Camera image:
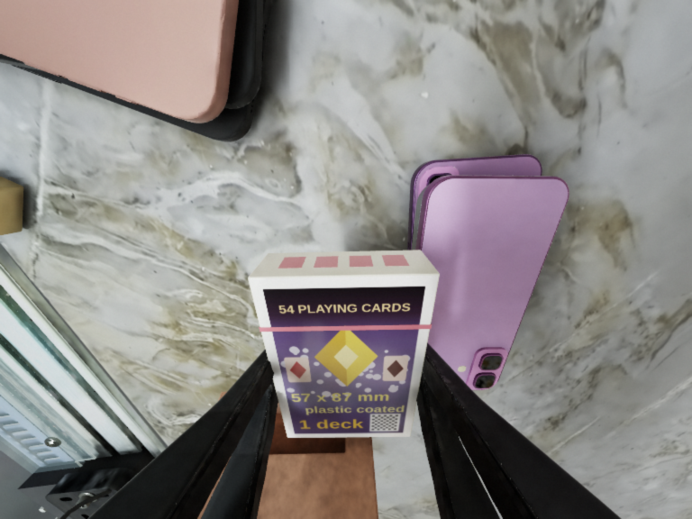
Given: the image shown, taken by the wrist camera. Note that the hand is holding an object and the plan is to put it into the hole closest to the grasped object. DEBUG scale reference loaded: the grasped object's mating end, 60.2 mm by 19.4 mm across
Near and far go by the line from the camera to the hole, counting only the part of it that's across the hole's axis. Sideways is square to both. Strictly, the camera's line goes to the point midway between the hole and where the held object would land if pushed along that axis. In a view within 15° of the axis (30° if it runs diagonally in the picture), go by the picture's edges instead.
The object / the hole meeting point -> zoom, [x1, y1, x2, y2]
[120, 89, 550, 519]
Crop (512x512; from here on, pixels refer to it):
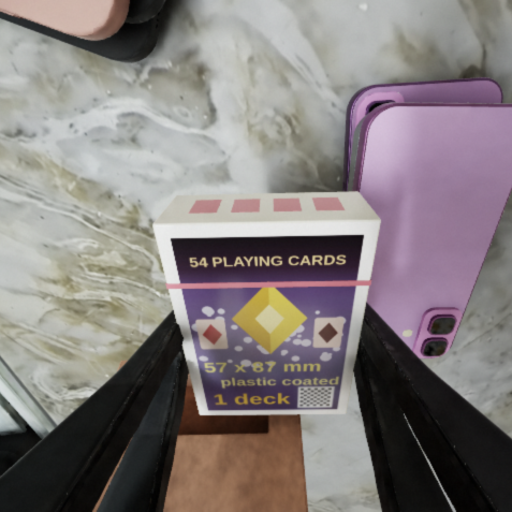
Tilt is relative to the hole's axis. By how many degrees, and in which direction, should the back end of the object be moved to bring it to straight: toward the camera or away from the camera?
13.0°, toward the camera
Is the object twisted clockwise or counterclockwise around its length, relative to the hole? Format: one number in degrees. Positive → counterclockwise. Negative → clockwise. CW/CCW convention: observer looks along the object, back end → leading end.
-0.7
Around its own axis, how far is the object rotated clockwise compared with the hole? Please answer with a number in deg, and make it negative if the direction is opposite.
0.7
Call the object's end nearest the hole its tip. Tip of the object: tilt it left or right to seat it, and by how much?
Right by 6.2°
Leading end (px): [272, 389]
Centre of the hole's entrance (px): [199, 400]
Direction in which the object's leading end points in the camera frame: [0.02, 0.91, 0.42]
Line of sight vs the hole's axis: 18.6 deg
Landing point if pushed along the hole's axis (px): [272, 398]
